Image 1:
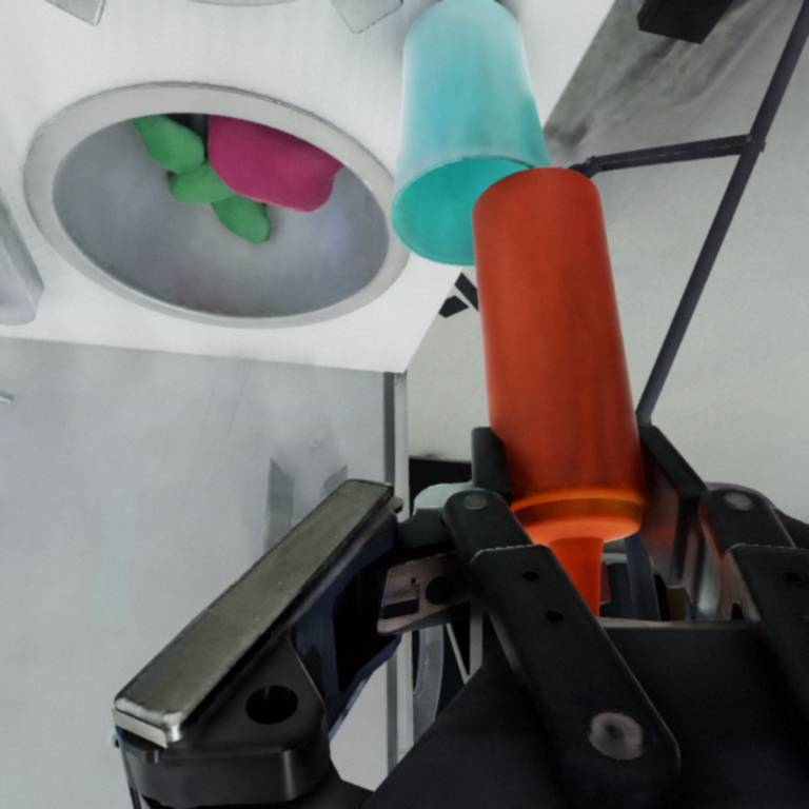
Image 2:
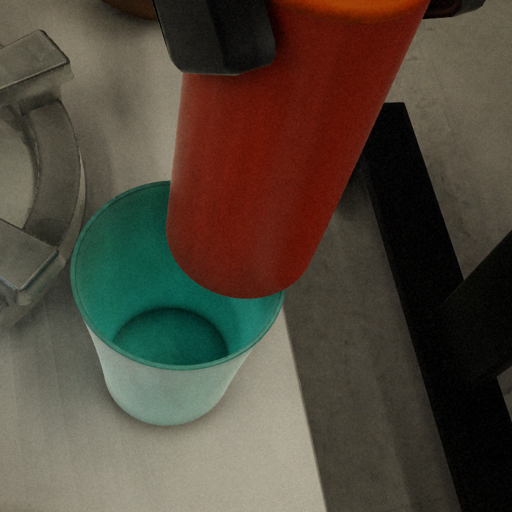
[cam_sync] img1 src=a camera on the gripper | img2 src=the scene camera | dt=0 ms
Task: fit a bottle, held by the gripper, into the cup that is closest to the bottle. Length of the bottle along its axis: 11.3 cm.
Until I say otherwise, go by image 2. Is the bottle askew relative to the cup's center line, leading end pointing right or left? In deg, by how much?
0°
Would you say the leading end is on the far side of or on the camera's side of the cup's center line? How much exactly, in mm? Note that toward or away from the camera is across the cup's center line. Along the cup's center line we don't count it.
far side, 12.2 mm
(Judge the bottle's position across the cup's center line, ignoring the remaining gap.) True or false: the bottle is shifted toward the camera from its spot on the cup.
False
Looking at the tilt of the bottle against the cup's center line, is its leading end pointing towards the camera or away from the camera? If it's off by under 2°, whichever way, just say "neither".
neither
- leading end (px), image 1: [534, 209]
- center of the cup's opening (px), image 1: [474, 217]
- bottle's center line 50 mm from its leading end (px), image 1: [553, 369]
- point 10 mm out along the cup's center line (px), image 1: [476, 246]
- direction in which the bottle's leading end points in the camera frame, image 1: [-0.02, -0.92, 0.39]
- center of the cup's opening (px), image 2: [182, 268]
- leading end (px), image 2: [241, 233]
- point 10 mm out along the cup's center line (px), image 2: [185, 248]
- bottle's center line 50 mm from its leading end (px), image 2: [280, 97]
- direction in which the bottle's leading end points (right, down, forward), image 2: [-0.26, 0.45, 0.86]
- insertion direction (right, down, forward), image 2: [-0.25, 0.45, 0.86]
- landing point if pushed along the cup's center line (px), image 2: [241, 234]
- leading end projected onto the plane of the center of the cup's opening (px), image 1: [534, 208]
